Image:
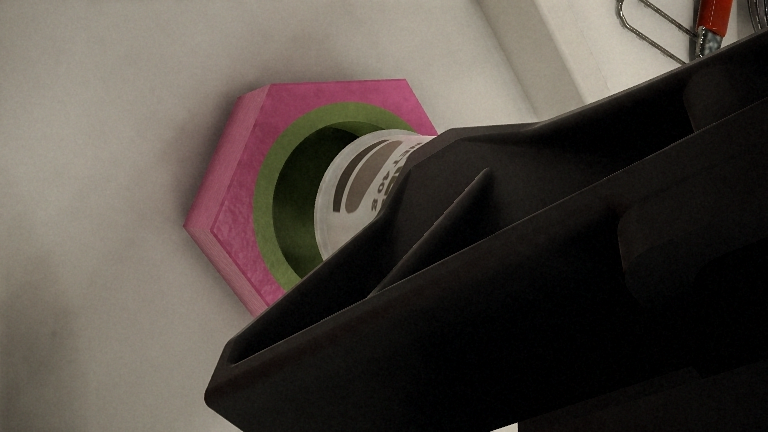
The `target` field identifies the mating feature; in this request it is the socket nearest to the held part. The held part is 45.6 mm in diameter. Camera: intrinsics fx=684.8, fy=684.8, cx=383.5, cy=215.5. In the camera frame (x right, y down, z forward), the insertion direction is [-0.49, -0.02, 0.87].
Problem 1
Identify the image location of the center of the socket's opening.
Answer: [356, 210]

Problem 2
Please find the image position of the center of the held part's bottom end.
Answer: [391, 215]

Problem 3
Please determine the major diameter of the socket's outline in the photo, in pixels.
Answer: 177 px

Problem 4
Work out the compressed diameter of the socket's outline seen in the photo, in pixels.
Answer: 157 px

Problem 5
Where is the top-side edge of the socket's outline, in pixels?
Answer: [360, 121]

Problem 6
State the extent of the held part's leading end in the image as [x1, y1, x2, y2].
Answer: [312, 129, 461, 300]

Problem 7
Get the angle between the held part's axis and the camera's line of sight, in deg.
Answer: 31°

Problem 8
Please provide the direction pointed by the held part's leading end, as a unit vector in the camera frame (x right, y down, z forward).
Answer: [-0.50, -0.06, 0.87]

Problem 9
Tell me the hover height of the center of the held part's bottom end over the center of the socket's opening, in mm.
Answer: 4.1 mm

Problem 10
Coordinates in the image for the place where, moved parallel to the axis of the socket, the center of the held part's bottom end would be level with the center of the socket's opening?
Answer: [384, 215]

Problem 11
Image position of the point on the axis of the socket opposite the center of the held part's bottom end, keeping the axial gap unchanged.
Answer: [363, 210]

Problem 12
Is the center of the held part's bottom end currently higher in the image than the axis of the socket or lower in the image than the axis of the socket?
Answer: Lower

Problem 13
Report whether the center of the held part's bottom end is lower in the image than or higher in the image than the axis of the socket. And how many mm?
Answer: Lower, 1.2 mm

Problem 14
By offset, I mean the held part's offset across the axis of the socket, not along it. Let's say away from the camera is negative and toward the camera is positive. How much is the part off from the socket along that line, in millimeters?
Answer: -8.6 mm

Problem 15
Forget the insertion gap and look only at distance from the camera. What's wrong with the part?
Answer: Too far from the camera.

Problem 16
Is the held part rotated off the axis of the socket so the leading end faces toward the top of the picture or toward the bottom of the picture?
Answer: Up

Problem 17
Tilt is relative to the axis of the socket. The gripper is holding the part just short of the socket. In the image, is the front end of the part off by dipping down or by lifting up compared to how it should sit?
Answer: up
